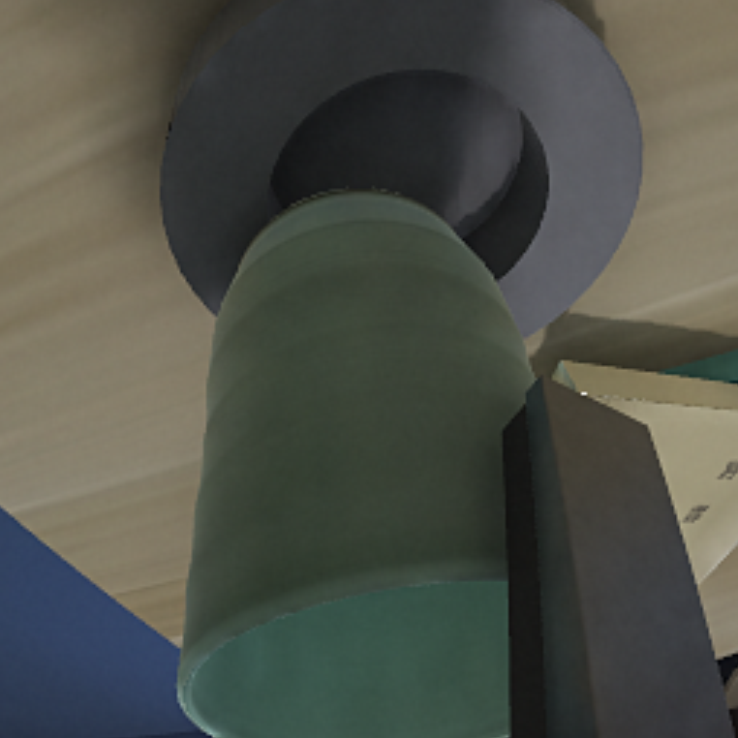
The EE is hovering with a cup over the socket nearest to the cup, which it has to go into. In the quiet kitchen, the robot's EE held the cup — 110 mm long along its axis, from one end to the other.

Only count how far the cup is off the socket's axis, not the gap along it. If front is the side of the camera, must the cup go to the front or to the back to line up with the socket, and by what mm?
To the front, 17.8 mm.
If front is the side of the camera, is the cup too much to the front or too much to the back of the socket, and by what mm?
Too much to the back, 17.8 mm.
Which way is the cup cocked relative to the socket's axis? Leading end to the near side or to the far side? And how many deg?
far side, 1.1°
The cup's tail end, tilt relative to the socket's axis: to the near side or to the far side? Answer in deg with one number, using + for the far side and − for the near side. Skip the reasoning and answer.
-1.1
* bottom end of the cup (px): [352, 286]
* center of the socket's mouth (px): [411, 206]
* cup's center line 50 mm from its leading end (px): [372, 432]
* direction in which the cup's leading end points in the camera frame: [-0.06, -0.69, 0.72]
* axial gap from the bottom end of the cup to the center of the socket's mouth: 5.1 mm
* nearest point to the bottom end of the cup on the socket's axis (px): [414, 217]
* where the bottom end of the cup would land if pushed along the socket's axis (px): [350, 274]
